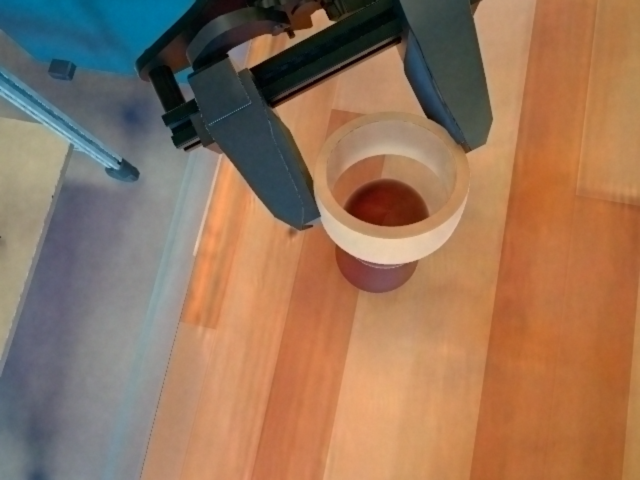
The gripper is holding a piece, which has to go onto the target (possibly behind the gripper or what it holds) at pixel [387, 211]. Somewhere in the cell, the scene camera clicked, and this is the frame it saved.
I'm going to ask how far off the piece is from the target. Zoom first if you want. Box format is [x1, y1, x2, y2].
[280, 100, 520, 340]
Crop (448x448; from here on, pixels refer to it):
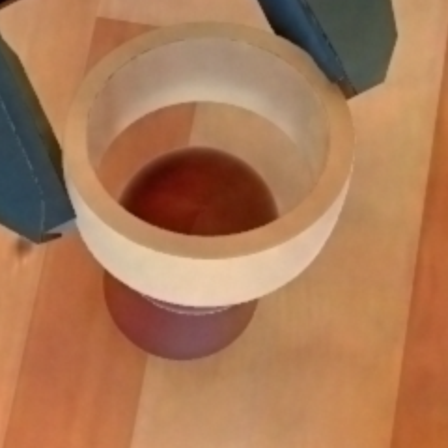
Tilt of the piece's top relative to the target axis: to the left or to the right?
left
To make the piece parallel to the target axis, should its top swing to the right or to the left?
right
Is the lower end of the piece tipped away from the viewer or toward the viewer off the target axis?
toward
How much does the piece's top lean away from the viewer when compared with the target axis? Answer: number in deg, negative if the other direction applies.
15
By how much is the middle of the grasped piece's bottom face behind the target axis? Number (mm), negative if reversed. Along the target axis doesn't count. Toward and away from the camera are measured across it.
0.4
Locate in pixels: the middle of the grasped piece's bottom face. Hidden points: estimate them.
[202, 188]
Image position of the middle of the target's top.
[201, 207]
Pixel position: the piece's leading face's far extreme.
[231, 86]
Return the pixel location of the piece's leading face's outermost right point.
[335, 214]
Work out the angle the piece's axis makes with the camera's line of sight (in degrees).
32°
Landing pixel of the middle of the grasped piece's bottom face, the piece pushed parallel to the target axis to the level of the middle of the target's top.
[197, 204]
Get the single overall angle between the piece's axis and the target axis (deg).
16°
